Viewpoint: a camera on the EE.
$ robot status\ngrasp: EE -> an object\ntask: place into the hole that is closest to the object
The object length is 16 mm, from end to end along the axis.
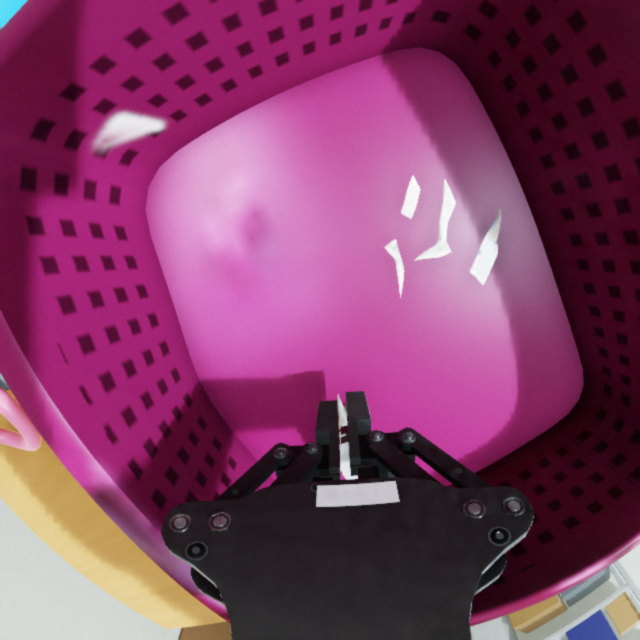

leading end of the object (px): (343, 426)
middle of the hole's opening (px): (341, 436)
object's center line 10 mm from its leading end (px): (340, 406)
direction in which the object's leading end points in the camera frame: [0.17, 0.93, 0.32]
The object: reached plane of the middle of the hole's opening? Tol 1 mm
no
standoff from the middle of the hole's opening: 0.51 cm
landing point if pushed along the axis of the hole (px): (348, 435)
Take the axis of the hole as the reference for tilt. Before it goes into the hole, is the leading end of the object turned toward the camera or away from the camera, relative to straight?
away
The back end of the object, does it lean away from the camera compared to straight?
No
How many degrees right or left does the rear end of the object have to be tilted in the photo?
13° left.
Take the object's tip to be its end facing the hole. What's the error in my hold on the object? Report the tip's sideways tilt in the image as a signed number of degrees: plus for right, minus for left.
-13°
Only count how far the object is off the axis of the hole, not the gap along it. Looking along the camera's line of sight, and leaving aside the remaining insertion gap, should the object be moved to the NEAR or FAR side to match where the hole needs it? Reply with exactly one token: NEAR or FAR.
FAR
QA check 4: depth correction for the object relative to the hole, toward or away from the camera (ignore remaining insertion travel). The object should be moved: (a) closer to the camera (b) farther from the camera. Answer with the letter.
b
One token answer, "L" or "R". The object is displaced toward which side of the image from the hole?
R
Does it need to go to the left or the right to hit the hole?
left
